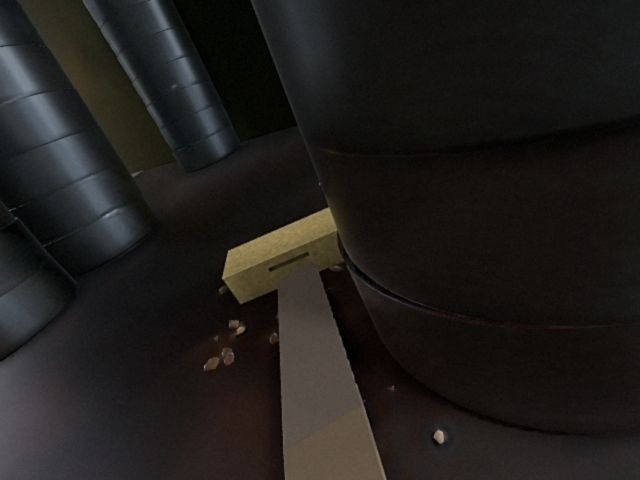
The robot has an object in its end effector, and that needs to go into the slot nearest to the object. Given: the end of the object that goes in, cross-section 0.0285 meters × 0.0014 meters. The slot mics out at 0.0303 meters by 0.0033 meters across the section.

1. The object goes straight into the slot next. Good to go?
No. Tilt the object's rear end 7.2° further from the camera, pivoting on its leading end. Turn it 8.1° clockwise, as seen from its rear end. Shift the object 4.0 mm to the left and 3.8 mm further from the camera. Then push it straight in.
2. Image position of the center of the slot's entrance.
(288, 261)
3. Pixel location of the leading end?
(295, 270)
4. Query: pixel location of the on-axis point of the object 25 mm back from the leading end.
(299, 289)
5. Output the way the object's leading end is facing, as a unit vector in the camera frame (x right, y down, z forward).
[-0.15, -0.36, 0.92]
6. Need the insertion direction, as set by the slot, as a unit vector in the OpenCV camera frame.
[-0.14, -0.47, 0.87]
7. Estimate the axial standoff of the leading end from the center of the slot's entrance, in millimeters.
17.2
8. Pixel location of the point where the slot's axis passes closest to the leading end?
(290, 275)
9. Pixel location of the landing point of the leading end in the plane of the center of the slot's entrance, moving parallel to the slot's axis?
(294, 256)
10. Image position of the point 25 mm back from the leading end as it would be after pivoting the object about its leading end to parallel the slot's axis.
(298, 294)
